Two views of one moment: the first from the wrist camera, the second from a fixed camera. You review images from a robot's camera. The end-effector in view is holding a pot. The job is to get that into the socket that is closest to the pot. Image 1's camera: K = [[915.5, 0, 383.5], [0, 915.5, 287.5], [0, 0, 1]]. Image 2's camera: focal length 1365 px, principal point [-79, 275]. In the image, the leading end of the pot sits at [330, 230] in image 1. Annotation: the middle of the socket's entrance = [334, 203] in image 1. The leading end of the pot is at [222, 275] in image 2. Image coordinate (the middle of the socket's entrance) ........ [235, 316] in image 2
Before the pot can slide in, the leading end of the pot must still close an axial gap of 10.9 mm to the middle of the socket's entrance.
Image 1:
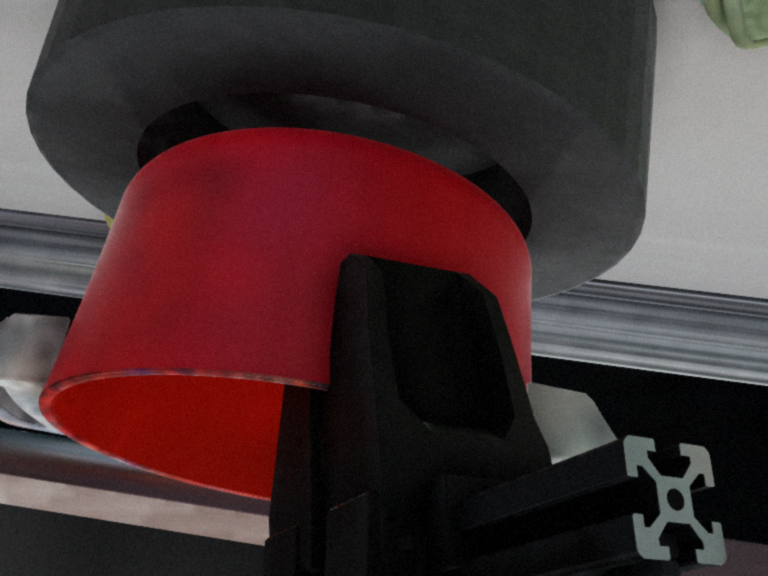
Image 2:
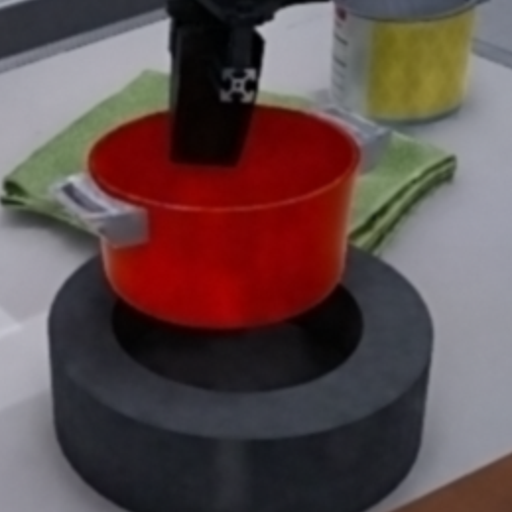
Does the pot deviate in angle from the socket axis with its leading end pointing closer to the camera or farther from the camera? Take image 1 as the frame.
farther
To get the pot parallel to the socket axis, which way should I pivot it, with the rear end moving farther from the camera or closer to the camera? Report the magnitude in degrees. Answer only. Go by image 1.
farther, 4°
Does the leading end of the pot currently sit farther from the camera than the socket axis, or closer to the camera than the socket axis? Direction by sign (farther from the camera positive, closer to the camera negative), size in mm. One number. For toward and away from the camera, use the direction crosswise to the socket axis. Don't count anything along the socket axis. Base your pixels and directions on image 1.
-10
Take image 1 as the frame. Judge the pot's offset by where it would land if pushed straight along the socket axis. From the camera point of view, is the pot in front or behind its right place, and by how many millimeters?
In front, 10 mm
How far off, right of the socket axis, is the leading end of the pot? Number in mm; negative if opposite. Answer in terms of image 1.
0
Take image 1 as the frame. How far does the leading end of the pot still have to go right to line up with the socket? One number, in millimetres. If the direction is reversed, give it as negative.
0
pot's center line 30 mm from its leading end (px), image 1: [305, 370]
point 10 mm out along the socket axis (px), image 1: [326, 245]
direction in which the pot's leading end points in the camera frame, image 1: [0.13, -0.90, 0.41]
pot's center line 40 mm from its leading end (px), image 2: [221, 171]
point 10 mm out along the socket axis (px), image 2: [235, 293]
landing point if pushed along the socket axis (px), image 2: [221, 301]
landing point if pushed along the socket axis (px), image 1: [340, 182]
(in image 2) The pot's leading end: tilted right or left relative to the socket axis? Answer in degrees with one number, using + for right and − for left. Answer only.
1
